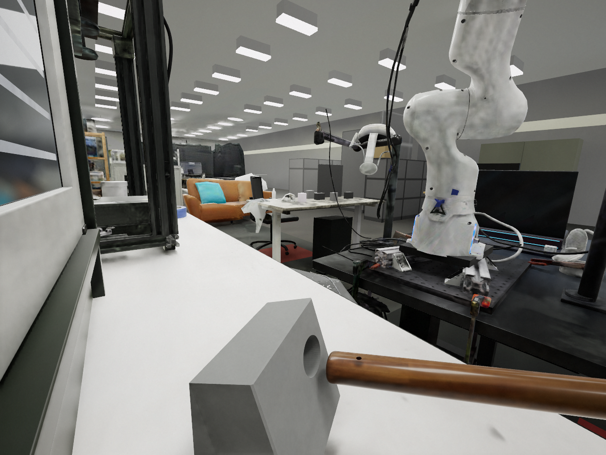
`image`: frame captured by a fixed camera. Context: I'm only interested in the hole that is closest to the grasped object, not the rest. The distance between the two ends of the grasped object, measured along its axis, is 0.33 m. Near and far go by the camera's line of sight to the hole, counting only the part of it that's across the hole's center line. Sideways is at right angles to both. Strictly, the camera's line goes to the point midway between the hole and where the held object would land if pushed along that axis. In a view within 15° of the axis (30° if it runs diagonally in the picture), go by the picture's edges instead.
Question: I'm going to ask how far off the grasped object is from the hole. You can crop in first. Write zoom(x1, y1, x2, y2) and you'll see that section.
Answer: zoom(290, 275, 470, 455)
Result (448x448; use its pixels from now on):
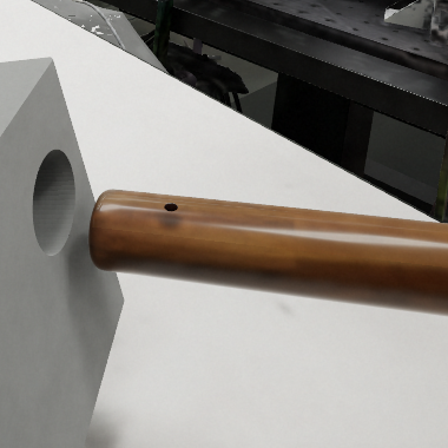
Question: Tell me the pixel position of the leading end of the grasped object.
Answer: [95, 226]
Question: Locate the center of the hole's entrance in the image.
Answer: [55, 200]
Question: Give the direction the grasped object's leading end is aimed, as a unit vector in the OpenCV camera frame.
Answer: [-0.92, 0.08, 0.38]
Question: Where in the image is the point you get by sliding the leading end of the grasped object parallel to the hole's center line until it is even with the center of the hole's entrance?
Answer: [66, 226]
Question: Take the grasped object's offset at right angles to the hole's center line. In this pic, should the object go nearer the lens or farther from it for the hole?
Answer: Nearer
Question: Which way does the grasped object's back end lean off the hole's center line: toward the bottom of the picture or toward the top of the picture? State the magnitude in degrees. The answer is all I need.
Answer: 6.1 degrees down
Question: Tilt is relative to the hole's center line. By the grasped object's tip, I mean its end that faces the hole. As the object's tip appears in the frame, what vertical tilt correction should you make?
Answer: Tip tilted down
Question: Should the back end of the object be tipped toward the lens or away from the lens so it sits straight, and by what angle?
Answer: Toward the lens, 3.9°
